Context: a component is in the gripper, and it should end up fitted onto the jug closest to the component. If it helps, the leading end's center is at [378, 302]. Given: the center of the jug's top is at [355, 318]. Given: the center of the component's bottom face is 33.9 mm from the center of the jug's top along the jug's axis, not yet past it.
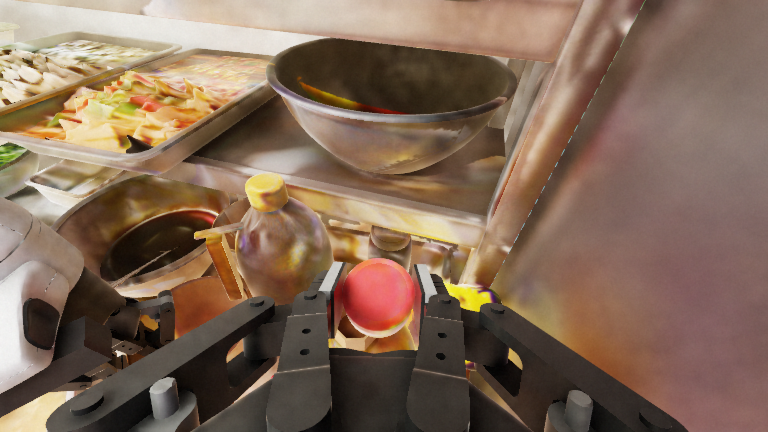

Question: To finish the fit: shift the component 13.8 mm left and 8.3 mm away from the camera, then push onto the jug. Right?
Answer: Not yet. Swing the component's upper end 15° away from the camera, pivoting on its leading end. Then make that move, and slide it straight on.
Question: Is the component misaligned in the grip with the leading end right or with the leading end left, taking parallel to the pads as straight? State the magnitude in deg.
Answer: 1° left
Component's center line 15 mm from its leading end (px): [378, 294]
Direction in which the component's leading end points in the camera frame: [-0.02, 0.51, 0.86]
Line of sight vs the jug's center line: 26°
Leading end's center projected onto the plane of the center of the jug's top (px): [377, 330]
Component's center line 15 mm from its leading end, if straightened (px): [379, 287]
